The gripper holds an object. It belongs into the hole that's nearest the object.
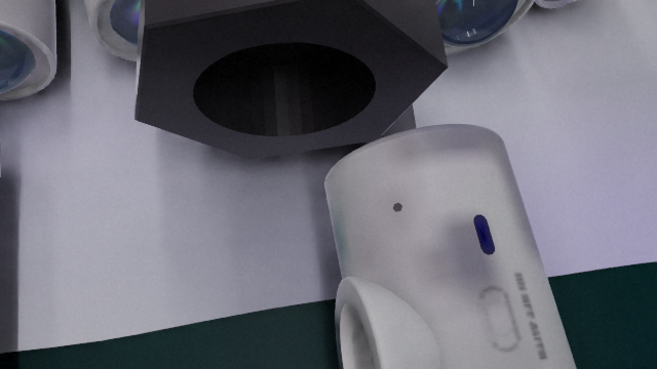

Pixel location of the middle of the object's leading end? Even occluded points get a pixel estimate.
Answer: (412, 164)
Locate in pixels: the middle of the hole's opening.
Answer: (285, 96)
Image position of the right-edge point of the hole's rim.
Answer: (376, 85)
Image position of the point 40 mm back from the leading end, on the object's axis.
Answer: (449, 315)
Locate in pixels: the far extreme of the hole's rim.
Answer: (298, 135)
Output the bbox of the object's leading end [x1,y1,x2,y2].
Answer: [323, 121, 502, 198]
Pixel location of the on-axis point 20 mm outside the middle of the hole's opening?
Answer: (290, 164)
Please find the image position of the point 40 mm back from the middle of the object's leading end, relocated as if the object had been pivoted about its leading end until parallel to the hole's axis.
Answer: (435, 317)
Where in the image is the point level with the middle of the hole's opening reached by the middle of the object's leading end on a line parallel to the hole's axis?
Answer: (401, 94)
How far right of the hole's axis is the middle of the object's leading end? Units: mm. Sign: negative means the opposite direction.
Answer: 31.5
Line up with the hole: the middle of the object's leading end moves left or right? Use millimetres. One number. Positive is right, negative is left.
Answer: -31.5
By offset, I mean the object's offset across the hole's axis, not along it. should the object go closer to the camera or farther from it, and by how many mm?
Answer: closer to the camera, 6.9 mm
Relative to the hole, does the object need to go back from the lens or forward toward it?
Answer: Forward toward the lens, 6.9 mm.
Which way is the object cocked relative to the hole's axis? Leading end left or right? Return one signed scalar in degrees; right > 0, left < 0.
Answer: -5
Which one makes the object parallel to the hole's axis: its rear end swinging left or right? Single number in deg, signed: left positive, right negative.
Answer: 5
